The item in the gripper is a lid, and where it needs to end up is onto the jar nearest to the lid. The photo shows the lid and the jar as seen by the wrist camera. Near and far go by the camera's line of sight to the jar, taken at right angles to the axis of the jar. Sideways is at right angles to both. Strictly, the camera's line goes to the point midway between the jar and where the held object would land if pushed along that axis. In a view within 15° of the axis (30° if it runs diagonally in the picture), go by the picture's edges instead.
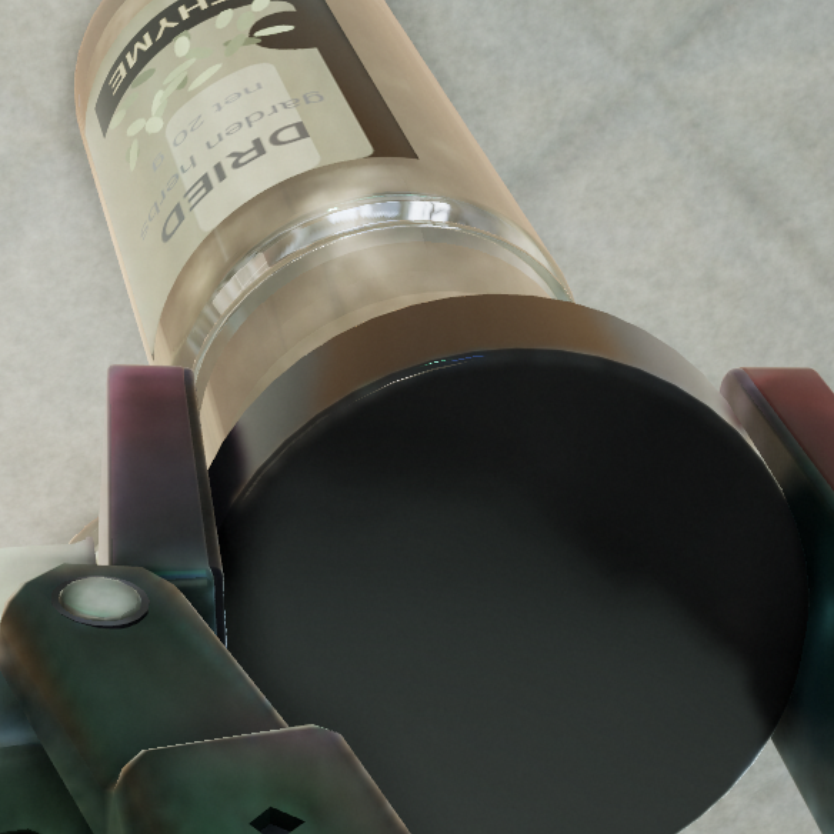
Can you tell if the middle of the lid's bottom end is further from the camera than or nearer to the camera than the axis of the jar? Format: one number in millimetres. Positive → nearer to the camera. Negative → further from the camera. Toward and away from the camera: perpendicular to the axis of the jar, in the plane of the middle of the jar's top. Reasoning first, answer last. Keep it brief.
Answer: Leading end at [477, 568], jar at [417, 469]
Gap along the axis ≈ 28.4 mm
Pushed straight on, it lands at [383, 370]
Its miss has a component of 104.5 px nearer to the camera
Scale that way ≈ 9.43 px/mm
Offset = 104.5 / 9.43 = 11.1 mm
=> 11.1
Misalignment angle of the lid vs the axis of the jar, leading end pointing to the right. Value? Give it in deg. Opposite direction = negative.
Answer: 3
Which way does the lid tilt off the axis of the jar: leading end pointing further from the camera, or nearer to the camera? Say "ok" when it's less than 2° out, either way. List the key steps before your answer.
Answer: Leading end at [477, 568]
10 mm back along its center line: [500, 634]
If it were straight, that would be at [517, 652]
The difference has a component of 21.4 px nearer to the camera
At about 10.79 px/mm, that's 21.4 / 10.79 = 2.0 mm
Its rear end leans asin(2.0 / 10) = 12° that way, so its leading end points further from the camera
=> Further
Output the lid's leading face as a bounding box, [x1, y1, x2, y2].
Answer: [185, 293, 770, 816]
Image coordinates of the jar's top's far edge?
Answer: [483, 610]
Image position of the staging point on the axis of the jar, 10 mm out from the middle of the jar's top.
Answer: [447, 535]
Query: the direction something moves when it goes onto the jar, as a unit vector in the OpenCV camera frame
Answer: [-0.16, -0.51, 0.84]
